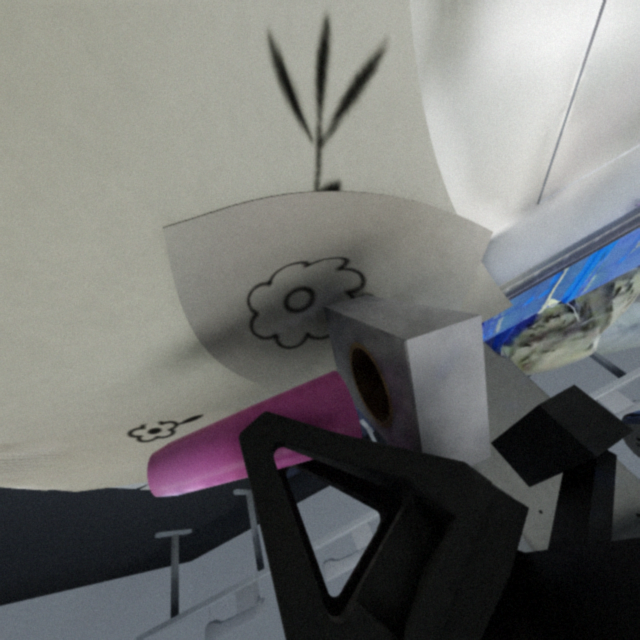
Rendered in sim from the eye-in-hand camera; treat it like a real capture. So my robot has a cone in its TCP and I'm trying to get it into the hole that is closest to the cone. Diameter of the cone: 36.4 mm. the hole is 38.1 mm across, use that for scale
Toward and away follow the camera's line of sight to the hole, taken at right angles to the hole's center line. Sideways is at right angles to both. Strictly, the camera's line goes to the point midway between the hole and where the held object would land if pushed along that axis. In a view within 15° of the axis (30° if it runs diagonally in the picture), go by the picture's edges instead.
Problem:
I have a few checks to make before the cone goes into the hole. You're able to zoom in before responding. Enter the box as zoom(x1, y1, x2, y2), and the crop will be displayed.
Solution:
zoom(140, 220, 530, 610)
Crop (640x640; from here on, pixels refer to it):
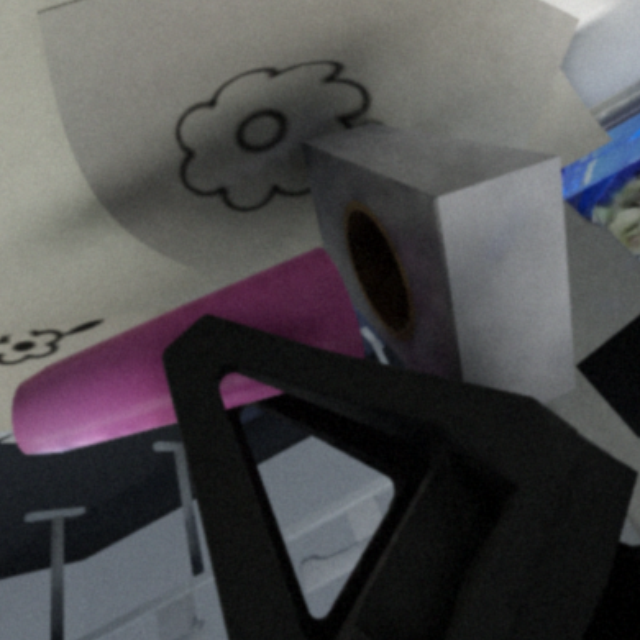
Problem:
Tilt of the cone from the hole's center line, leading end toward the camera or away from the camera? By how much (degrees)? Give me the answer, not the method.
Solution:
0 deg
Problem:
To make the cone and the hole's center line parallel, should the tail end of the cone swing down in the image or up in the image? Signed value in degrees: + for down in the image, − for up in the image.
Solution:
+1
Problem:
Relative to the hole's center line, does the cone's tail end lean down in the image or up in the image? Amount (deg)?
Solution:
Up, 1 deg
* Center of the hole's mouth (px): (374, 269)
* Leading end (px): (336, 306)
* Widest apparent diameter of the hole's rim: 130 px
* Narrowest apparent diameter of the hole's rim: 41 px
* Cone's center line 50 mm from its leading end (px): (167, 367)
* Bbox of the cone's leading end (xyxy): [314, 246, 365, 371]
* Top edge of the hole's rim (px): (351, 211)
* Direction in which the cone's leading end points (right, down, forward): [0.94, -0.25, 0.23]
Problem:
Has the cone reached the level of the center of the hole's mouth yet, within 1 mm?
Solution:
No
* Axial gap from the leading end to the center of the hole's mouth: 0.0155 m
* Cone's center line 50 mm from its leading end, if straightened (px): (168, 371)
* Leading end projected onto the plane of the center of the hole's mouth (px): (382, 289)
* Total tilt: 1 deg
